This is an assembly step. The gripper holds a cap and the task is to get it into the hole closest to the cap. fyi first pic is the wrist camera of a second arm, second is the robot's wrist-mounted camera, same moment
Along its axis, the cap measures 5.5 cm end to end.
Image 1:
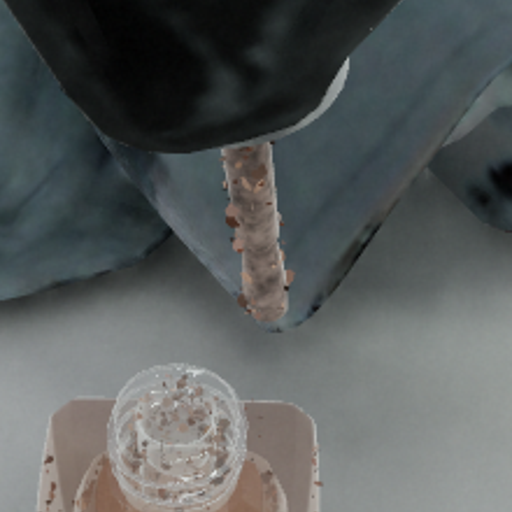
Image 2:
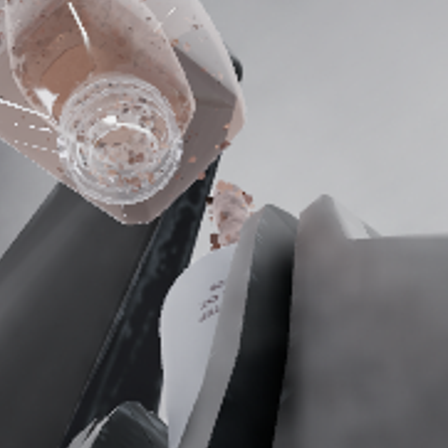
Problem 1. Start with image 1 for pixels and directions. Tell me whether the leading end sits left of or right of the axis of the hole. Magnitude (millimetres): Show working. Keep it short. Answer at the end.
Leading end at (264, 310), hole at (176, 411)
Gap along the axis ≈ 7.2 mm
Pushed straight in, it lands at (260, 365)
Its miss has a component of 82.6 px right
Scale that way ≈ 11.79 px/mm
Offset = 82.6 / 11.79 = 7.0 mm
=> 7.0 mm right
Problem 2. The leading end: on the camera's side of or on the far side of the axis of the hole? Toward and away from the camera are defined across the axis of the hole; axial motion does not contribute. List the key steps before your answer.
Image 1: leading end at (264, 310), hole at (176, 411)
Image 2: leading end at (226, 193), hole at (124, 158)
Let g be the gap along the axis, d the offset away from image 1's camera, and s the offset to the right in image 1
s ≈ 7.0 mm
In image 1 it looks 8.2 mm out along the axis: 0.59 g + 0.81 d - 0.04 s = 8.2
In image 2 it looks 6.1 mm out along the axis: 0.46 g - 0.48 d + 0.75 s = 6.1
Solving: g = 7.3 mm, d = 5.2 mm
=> far side
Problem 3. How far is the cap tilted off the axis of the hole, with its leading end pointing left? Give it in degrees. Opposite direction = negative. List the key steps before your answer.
Leading end at (264, 310)
10 mm back along its center line: (252, 226)
If it were straight, that would be at (271, 223)
The difference has a component of 18.4 px left
At about 13.33 px/mm, that's 18.4 / 13.33 = 1.4 mm
Its back end leans asin(1.4 / 10) = 8° that way, so its leading end points right
=> -8
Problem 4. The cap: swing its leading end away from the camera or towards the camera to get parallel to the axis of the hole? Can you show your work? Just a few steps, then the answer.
If it were straight, the cap would be seen about 41° from end-on
It's seen about 39° from end-on
Its back end leans 41 - 39 = 2° towards the camera, so its leading end points away from the camera
=> towards
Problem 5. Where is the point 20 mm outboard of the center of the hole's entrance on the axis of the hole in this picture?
(174, 245)
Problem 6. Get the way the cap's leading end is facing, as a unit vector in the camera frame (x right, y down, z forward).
[0.13, 0.56, 0.82]
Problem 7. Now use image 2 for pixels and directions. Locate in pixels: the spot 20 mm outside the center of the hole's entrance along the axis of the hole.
(156, 260)
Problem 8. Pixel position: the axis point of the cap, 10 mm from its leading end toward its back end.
(234, 238)
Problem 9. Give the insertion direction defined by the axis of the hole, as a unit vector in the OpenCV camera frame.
[-0.30, -0.42, 0.86]
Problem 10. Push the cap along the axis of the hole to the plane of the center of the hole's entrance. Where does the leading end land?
(211, 160)
